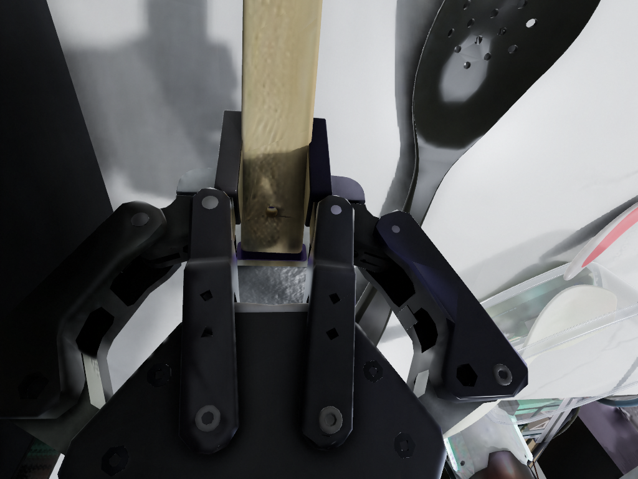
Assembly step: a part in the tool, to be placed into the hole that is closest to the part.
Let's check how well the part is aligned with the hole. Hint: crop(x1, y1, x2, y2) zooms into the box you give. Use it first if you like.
crop(60, 0, 390, 330)
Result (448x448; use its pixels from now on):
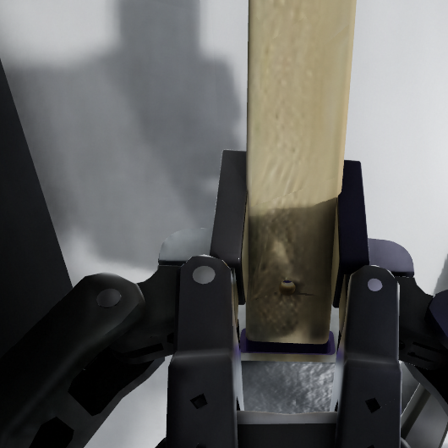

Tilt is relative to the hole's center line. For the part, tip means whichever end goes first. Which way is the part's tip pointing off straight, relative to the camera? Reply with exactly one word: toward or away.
toward

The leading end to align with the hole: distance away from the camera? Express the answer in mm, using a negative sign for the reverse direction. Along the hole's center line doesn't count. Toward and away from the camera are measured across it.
-0.4
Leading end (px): (287, 337)
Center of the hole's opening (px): (287, 341)
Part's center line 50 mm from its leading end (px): (296, 171)
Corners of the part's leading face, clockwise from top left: (248, 328), (325, 331), (328, 346), (246, 343)
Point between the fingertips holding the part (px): (293, 182)
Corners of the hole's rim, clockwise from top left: (245, 328), (329, 331), (331, 353), (242, 351)
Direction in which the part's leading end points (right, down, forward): [-0.11, 0.89, 0.45]
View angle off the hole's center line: 52°
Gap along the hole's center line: 1.2 mm
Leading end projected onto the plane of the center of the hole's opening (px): (287, 340)
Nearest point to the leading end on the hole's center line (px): (288, 338)
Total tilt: 8°
